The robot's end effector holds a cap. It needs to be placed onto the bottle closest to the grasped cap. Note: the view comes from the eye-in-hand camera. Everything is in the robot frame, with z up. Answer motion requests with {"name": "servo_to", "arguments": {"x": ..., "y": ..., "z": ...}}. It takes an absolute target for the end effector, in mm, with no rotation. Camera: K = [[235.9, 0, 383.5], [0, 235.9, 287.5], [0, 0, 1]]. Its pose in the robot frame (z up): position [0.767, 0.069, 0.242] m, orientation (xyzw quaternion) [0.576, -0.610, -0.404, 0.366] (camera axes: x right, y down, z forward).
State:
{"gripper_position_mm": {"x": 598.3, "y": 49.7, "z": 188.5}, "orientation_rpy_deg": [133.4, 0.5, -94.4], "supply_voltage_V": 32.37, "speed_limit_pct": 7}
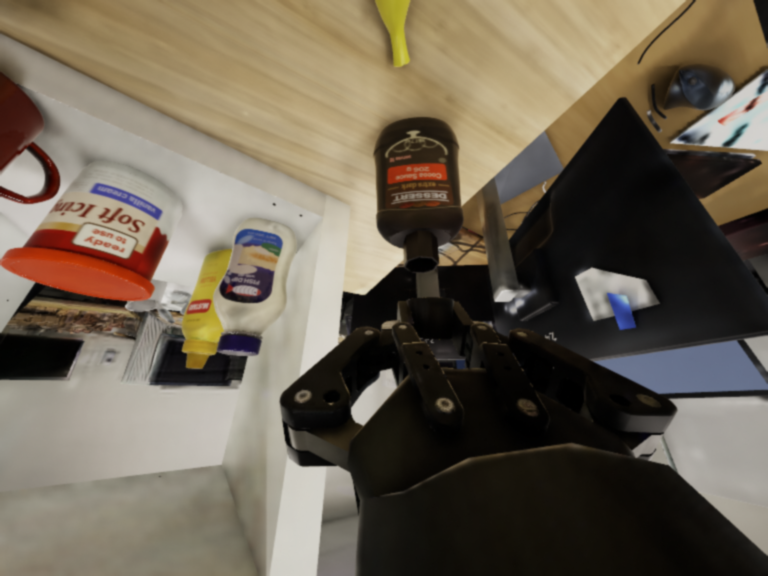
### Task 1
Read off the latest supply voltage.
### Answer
32.37 V
